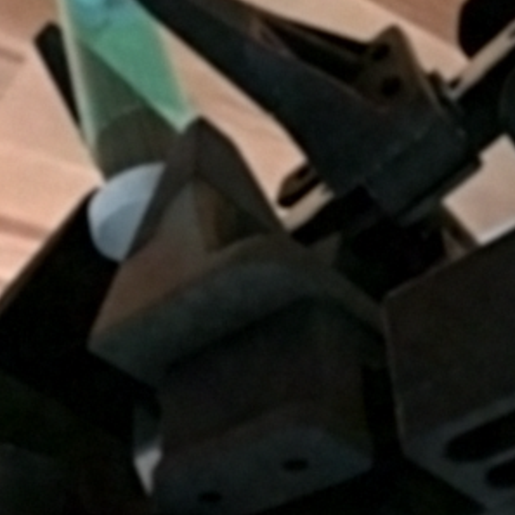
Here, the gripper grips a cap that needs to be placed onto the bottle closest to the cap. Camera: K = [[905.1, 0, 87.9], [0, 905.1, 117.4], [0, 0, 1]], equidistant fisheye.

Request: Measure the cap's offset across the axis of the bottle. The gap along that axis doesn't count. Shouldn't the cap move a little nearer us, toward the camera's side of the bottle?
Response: Yes
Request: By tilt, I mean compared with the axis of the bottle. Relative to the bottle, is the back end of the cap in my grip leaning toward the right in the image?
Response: No
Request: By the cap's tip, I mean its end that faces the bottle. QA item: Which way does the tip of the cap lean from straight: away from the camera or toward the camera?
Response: The tip leans 8° toward the camera.
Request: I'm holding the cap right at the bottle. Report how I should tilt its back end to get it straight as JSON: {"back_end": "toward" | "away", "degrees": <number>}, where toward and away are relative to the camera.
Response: {"back_end": "toward", "degrees": 8}
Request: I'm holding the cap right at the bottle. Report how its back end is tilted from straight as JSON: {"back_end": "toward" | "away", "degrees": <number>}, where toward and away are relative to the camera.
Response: {"back_end": "away", "degrees": 8}
